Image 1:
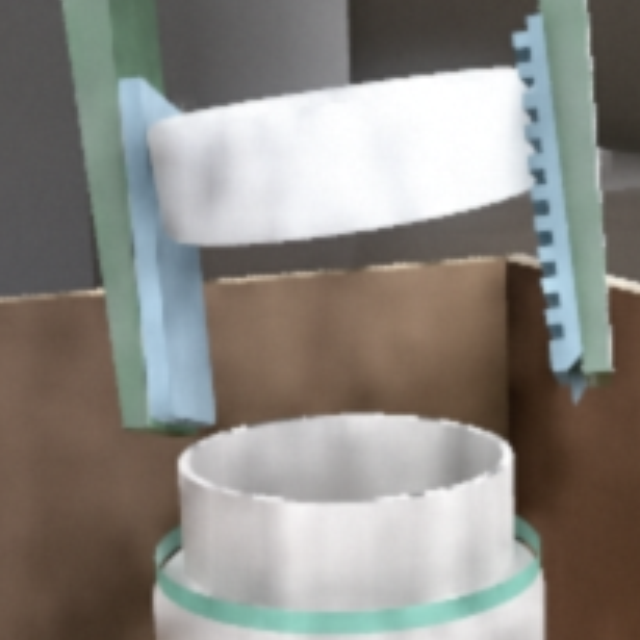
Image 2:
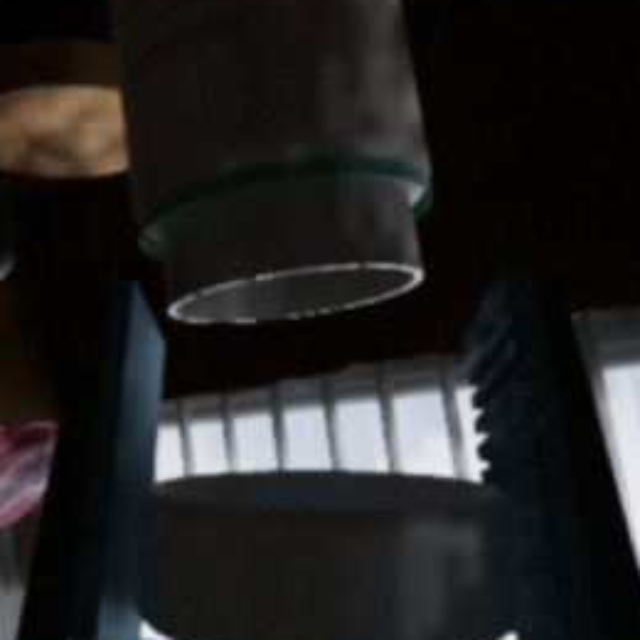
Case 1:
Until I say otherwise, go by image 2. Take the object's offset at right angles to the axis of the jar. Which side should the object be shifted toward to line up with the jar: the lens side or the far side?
the far side
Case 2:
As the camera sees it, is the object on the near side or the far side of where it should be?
the near side
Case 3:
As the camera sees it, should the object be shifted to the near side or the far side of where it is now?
the far side
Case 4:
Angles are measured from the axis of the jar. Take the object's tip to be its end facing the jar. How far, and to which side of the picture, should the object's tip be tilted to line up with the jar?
7° to the left
